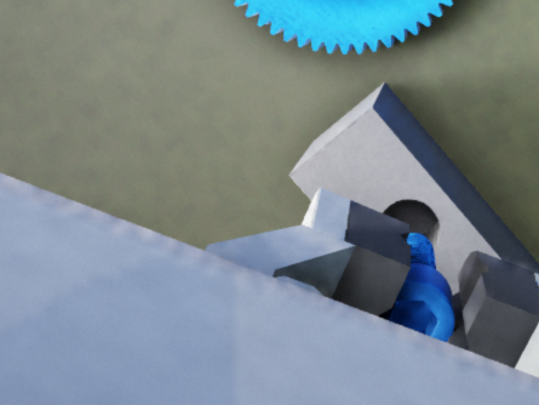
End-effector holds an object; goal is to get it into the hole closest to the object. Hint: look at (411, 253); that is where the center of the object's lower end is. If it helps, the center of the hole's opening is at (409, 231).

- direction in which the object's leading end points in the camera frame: [-0.04, -0.17, 0.98]
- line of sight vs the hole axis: 19°
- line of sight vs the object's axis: 21°
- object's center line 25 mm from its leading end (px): (412, 314)
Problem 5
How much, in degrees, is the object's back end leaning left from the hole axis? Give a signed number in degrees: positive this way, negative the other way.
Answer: -3
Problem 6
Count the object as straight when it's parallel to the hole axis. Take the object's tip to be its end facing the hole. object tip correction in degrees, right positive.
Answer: 3
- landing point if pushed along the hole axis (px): (415, 222)
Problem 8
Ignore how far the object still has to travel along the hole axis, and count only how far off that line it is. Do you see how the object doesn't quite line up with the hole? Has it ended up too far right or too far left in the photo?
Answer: It's ended up too far right.
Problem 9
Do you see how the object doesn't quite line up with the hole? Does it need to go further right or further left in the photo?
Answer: It needs to go further left.
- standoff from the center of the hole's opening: 17.4 mm
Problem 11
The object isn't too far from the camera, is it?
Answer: No, it isn't.
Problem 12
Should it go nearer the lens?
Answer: No
